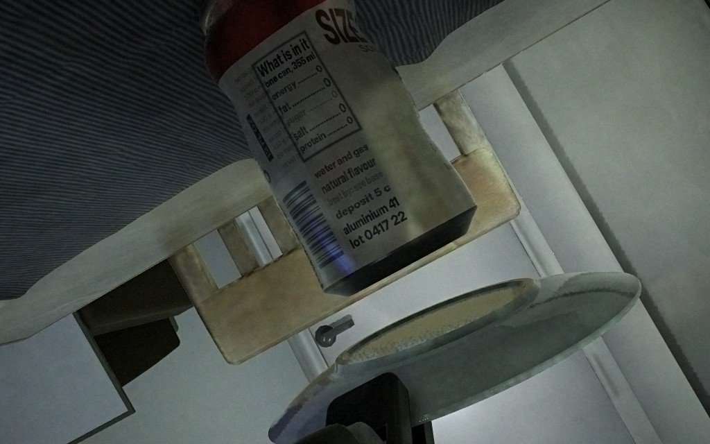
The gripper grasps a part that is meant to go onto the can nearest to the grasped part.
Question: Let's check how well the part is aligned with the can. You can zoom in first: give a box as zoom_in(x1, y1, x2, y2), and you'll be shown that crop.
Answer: zoom_in(260, 150, 550, 440)
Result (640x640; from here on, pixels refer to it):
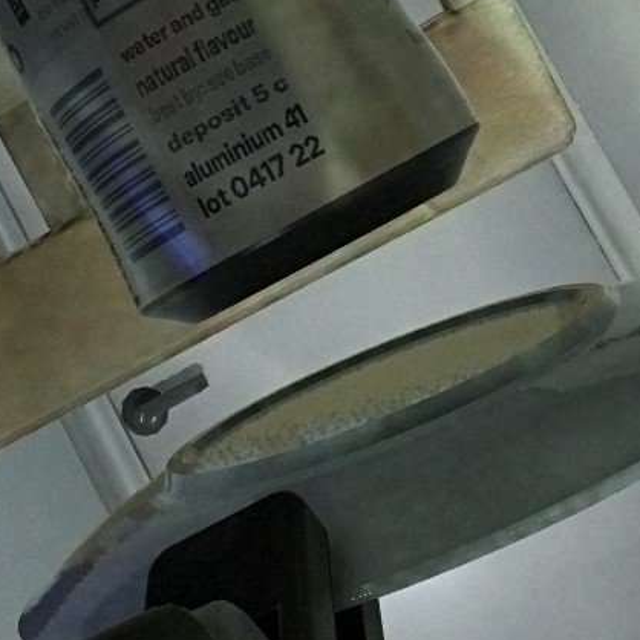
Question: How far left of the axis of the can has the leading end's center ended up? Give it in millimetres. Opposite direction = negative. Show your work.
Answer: Leading end at [380, 373], can at [319, 257]
Gap along the axis ≈ 21.7 mm
Pushed straight on, it lands at [318, 258]
Its miss has a component of 1.2 px left
Scale that way ≈ 5.86 px/mm
Offset = 1.2 / 5.86 = 0.2 mm
Final answer: 0.2
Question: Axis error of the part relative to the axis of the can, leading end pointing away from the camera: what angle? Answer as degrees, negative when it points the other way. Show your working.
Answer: Leading end at [380, 373]
10 mm back along its center line: [404, 429]
If it were straight, that would be at [409, 427]
The difference has a component of 0.3 px away from the camera
At about 0.93 px/mm, that's 0.3 / 0.93 = 0.3 mm
Its rear end leans asin(0.3 / 10) = 2° that way, so its leading end points towards the camera
Final answer: -2
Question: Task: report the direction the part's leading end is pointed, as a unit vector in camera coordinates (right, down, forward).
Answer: [-0.39, -0.92, 0.06]
